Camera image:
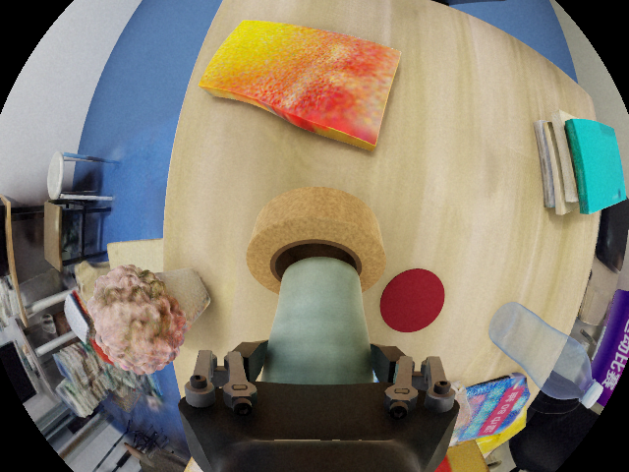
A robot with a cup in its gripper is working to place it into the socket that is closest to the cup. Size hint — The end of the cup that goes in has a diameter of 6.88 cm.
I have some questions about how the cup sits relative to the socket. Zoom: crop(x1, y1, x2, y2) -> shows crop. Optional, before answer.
crop(210, 210, 460, 460)
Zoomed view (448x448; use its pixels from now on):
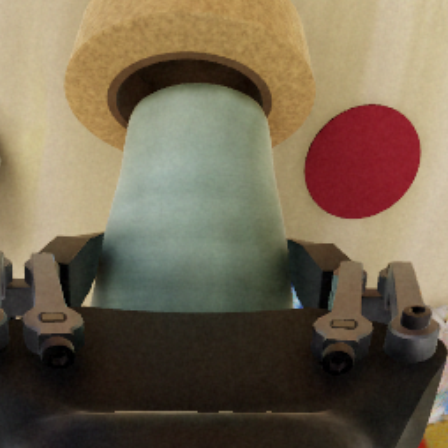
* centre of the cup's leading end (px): (198, 120)
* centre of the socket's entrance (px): (189, 107)
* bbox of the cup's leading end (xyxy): [134, 80, 262, 151]
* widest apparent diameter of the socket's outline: 147 px
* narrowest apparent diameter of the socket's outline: 85 px
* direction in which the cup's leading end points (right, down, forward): [0.04, -0.73, 0.69]
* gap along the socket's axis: 2.5 mm
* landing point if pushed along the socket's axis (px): (198, 116)
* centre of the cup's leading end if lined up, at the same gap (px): (188, 111)
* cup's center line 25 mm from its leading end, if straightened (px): (197, 165)
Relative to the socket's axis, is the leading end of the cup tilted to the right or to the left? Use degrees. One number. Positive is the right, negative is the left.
0
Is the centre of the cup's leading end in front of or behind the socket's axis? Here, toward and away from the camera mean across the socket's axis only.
behind
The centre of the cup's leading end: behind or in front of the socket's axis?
behind
